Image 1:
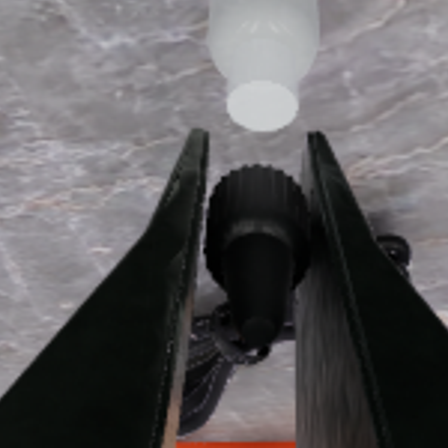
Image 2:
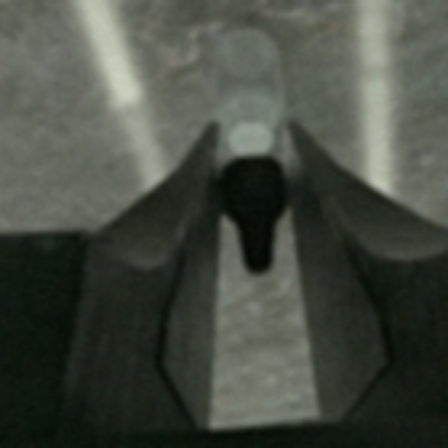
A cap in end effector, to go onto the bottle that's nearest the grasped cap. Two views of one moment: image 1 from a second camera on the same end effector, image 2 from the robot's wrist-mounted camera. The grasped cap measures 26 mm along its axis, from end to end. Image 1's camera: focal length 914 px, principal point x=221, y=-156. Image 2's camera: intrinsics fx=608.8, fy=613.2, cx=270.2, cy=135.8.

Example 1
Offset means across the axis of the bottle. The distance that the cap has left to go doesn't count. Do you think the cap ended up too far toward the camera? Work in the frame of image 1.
No

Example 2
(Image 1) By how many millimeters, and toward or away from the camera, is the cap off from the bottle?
4 mm away from the camera.

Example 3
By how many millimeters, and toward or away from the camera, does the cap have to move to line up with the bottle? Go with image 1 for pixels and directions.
4 mm toward the camera.

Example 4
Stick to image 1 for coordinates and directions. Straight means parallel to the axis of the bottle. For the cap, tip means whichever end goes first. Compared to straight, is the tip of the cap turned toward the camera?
No

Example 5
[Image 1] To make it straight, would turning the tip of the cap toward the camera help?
Yes
